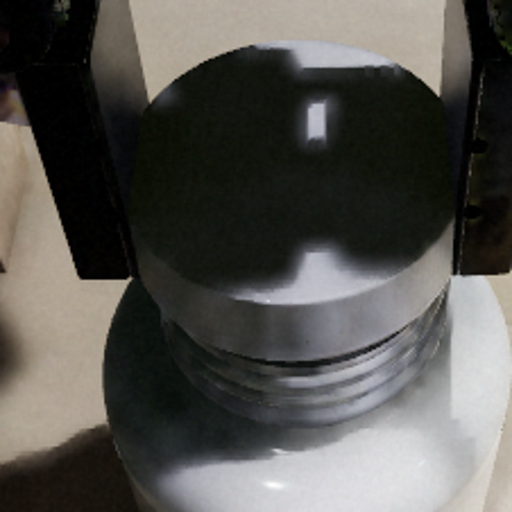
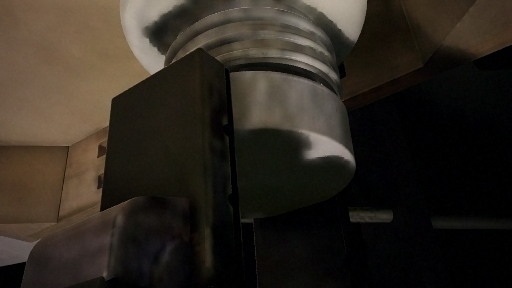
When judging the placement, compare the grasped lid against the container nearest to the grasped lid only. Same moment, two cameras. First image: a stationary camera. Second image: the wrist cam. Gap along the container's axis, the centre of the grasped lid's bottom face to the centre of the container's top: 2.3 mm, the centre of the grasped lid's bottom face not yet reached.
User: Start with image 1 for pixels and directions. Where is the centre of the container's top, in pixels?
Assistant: [303, 242]

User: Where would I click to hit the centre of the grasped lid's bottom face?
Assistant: [298, 217]

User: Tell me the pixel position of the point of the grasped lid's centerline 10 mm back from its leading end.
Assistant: [294, 164]

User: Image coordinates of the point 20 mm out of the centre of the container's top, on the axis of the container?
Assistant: [298, 137]

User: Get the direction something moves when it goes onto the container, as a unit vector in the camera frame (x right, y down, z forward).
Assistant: [-0.01, 0.66, 0.75]

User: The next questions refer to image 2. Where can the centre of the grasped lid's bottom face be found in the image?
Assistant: [248, 132]

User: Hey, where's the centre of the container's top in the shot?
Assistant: [255, 117]

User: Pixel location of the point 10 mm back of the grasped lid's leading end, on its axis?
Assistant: [252, 177]

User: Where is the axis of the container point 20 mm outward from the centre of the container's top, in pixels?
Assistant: [264, 209]

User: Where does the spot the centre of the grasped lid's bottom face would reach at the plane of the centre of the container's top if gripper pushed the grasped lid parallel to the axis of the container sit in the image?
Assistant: [248, 123]

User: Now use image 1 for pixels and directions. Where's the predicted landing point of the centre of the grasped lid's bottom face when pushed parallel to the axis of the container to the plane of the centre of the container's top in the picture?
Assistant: [298, 228]

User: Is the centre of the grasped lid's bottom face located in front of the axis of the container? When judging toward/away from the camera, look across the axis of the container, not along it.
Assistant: no

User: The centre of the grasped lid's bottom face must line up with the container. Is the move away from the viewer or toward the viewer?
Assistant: toward

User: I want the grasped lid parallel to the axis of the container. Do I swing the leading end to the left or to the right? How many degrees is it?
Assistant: 0°

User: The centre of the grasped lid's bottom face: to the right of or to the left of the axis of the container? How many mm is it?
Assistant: left, 0.5 mm

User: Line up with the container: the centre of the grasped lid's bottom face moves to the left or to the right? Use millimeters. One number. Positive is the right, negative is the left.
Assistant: +0.5

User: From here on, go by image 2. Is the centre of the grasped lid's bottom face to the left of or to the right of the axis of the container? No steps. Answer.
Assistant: left

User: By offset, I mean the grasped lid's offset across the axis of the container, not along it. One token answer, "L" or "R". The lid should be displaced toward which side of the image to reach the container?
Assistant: R
